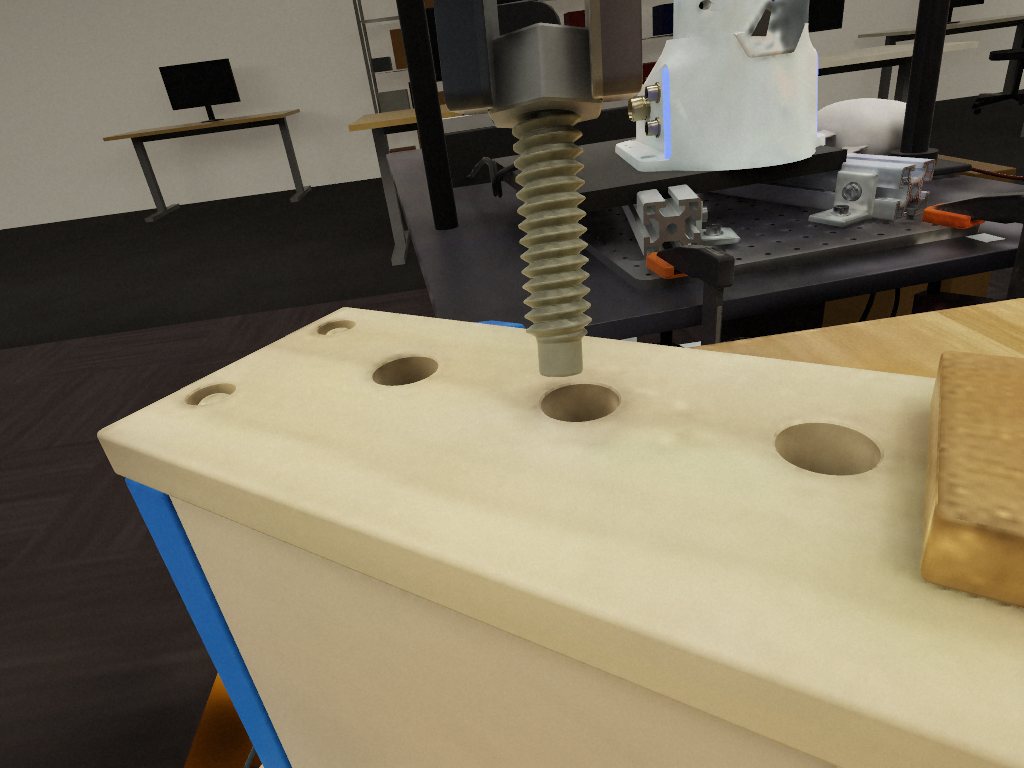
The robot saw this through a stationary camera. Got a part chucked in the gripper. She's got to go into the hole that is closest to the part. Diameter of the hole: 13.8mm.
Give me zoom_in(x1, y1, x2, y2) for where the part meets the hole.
zoom_in(390, 160, 760, 530)
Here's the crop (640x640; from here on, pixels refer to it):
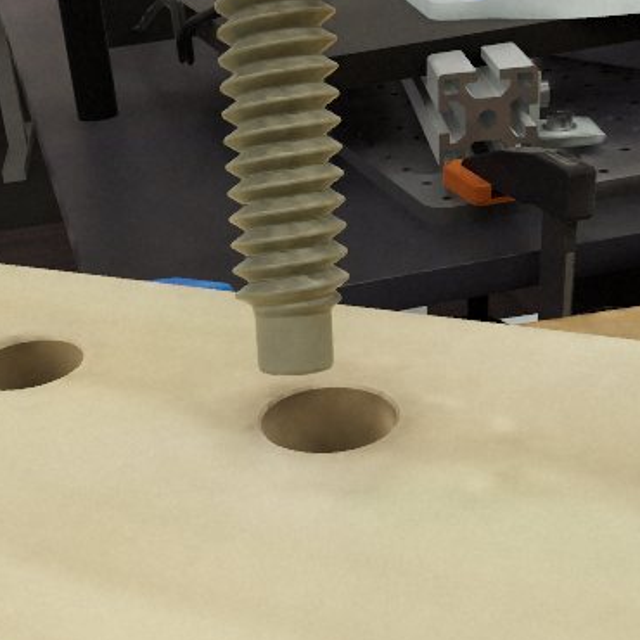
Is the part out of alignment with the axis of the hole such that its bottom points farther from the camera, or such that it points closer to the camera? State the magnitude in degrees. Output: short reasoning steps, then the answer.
If it were straight, the part would be seen about 63° from end-on
It's seen about 81° from end-on
Its back end leans 81 - 63 = 18° farther from the camera, so its bottom points closer to the camera
Answer: closer, 18°
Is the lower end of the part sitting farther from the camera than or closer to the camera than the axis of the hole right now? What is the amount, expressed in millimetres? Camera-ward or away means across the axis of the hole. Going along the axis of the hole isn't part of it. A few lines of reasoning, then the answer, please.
Bottom at (296, 370), hole at (327, 416)
Gap along the axis ≈ 7.6 mm
Pushed straight in, it lands at (302, 437)
Its miss has a component of 19.3 px closer to the camera
Scale that way ≈ 4.89 px/mm
Offset = 19.3 / 4.89 = 3.9 mm
Answer: closer, 3.9 mm
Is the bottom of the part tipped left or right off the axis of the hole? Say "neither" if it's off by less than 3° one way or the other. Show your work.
Bottom at (296, 370)
30 mm back along its center line: (277, 50)
If it were straight, that would be at (267, 54)
The difference has a component of 8.7 px right
At about 11.35 px/mm, that's 8.7 / 11.35 = 0.8 mm
Its back end leans asin(0.8 / 30) = 2° that way, so its bottom points left
Answer: neither
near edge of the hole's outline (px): (331, 451)
